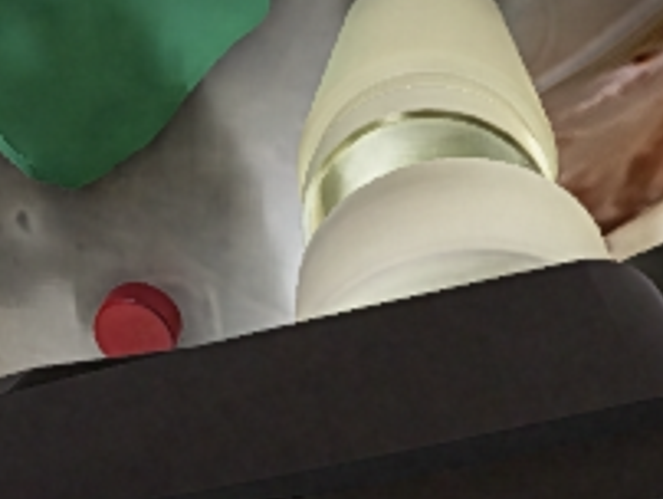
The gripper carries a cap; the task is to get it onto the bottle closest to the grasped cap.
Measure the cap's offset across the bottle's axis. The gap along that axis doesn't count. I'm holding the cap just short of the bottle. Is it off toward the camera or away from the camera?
It's off away from the camera.
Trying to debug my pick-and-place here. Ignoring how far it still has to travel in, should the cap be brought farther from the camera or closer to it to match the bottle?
Closer
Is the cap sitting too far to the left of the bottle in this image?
No
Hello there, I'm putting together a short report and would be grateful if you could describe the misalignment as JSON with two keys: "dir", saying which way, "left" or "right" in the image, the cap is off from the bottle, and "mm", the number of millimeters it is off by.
{"dir": "right", "mm": 4.0}
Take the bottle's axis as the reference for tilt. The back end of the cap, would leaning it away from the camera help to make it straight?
No
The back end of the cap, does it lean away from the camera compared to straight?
Yes
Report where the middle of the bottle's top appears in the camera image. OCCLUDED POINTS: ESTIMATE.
(428, 231)
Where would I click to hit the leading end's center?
(454, 295)
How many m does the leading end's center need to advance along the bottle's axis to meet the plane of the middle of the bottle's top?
0.0209 m
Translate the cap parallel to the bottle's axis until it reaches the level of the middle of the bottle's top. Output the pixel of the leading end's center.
(450, 238)
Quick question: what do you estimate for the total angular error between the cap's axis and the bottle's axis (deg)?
7 deg
